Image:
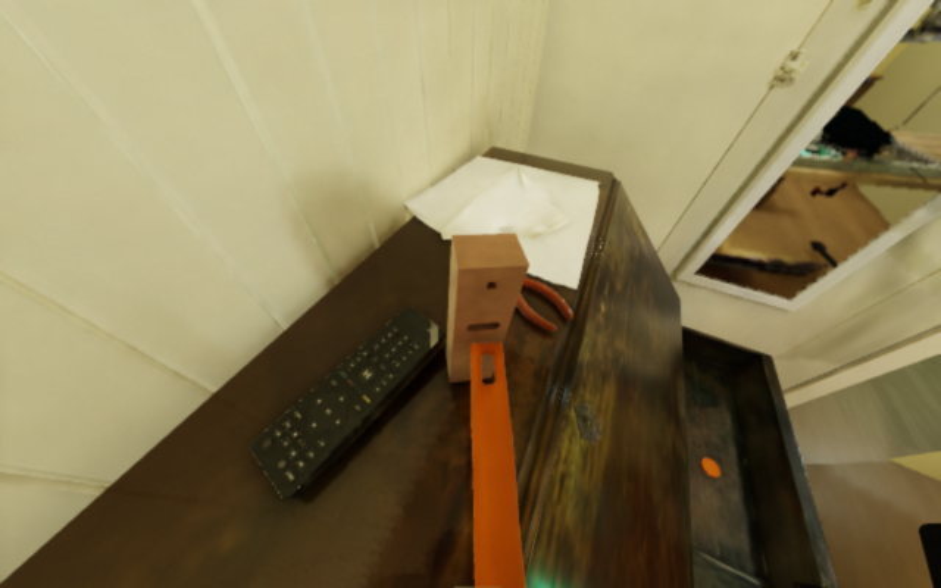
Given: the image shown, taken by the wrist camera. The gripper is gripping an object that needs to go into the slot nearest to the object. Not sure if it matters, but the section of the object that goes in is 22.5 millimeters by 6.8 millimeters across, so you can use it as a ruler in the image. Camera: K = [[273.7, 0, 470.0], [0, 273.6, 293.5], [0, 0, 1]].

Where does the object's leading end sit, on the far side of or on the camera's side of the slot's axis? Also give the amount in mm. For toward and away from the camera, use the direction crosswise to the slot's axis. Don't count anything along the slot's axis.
Far side, 9.1 mm

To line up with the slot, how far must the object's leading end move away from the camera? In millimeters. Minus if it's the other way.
-9.1

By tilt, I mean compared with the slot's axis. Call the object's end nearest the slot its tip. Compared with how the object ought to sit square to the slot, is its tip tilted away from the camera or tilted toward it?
Away from the camera

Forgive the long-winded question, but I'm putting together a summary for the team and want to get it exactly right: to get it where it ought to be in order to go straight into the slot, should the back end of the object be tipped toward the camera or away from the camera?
Away

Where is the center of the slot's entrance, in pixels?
[483, 326]

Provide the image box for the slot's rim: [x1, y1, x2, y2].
[466, 322, 499, 331]

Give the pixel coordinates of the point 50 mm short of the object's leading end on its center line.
[491, 416]

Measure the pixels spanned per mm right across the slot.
1.4

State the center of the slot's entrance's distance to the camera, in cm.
19.2 cm

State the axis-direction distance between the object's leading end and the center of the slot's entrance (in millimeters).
8.6 mm

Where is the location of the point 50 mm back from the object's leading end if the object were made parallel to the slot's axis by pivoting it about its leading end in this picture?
[503, 418]

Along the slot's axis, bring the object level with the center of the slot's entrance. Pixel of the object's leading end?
[483, 333]
